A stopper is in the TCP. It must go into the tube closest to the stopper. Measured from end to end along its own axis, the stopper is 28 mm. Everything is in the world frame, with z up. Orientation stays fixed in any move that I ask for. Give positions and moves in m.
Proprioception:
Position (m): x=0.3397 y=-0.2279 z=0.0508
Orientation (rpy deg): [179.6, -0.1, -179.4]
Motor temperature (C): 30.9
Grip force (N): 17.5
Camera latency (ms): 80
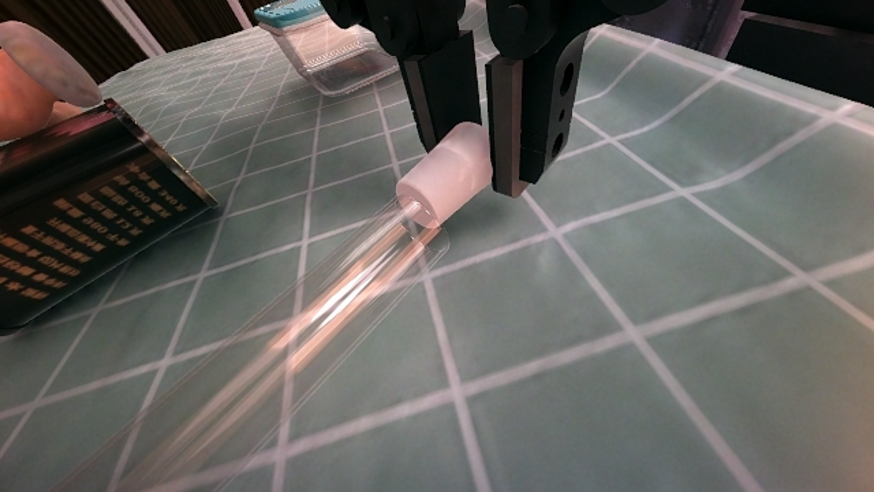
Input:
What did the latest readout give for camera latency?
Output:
80 ms

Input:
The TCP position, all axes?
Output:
x=0.3397 y=-0.2279 z=0.0508
